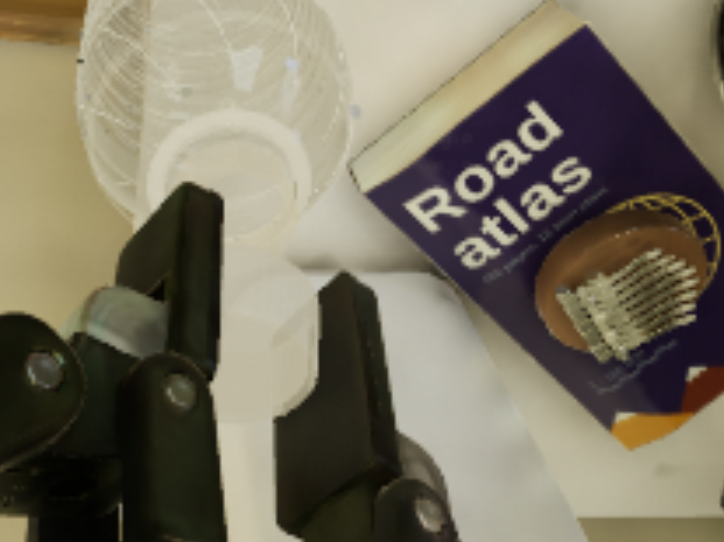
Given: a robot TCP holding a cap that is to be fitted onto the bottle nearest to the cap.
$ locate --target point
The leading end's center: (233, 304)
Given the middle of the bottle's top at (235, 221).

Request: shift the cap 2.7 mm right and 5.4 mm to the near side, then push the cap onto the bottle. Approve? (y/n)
No. Swing the cap's rear end 10° right and 11° to the near side, pivoting on its leading end. Then make that move, and guide it straight on.
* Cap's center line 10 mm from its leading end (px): (228, 353)
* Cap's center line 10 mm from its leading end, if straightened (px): (238, 344)
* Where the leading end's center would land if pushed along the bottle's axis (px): (225, 248)
